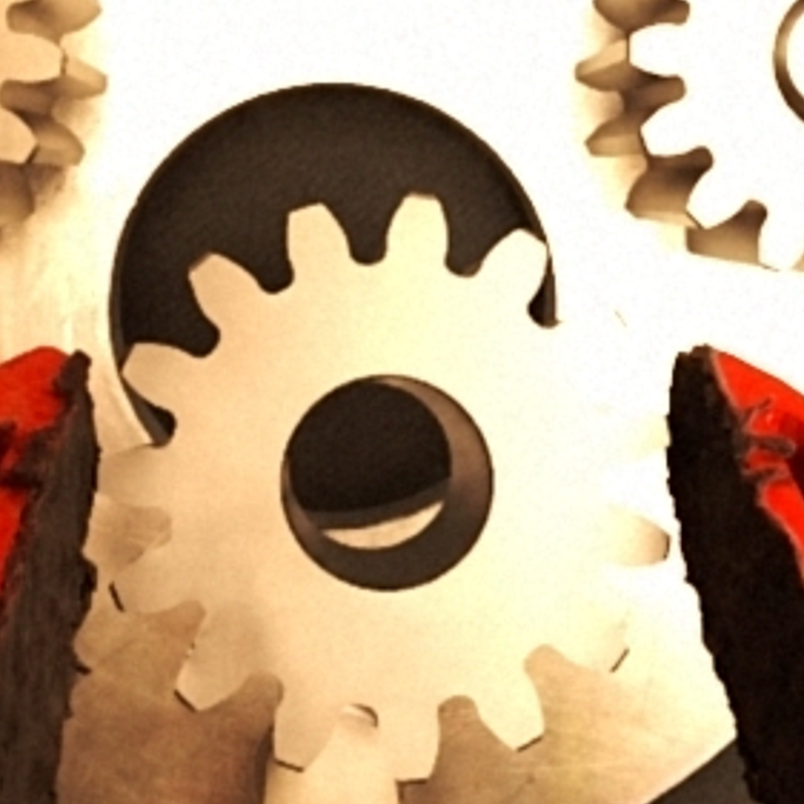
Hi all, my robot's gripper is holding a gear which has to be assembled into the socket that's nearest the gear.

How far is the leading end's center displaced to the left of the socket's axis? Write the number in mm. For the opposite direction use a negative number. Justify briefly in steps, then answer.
Leading end at [369, 464], socket at [334, 307]
Gap along the axis ≈ 28.6 mm
Pushed straight in, it lands at [358, 409]
Its miss has a component of 24.7 px right
Scale that way ≈ 8.84 px/mm
Offset = 24.7 / 8.84 = 2.8 mm
=> -2.8

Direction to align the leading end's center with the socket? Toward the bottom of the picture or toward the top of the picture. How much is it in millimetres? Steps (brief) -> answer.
Leading end at [369, 464], socket at [334, 307]
Gap along the axis ≈ 28.6 mm
Pushed straight in, it lands at [358, 409]
Its miss has a component of 102.6 px toward the bottom of the picture
Scale that way ≈ 8.79 px/mm
Offset = 102.6 / 8.79 = 11.7 mm
=> 11.7 mm up

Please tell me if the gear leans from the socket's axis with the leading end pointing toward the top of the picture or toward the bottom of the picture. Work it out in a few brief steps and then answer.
Leading end at [369, 464]
20 mm back along its center line: [383, 477]
If it were straight, that would be at [381, 520]
The difference has a component of 42.4 px toward the top of the picture
At about 12.94 px/mm, that's 42.4 / 12.94 = 3.3 mm
Its back end leans asin(3.3 / 20) = 9° that way, so its leading end points toward the bottom of the picture
=> Down
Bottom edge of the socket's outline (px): [334, 529]
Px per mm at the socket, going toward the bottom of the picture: 8.8
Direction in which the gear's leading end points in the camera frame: [-0.04, 0.10, 0.99]
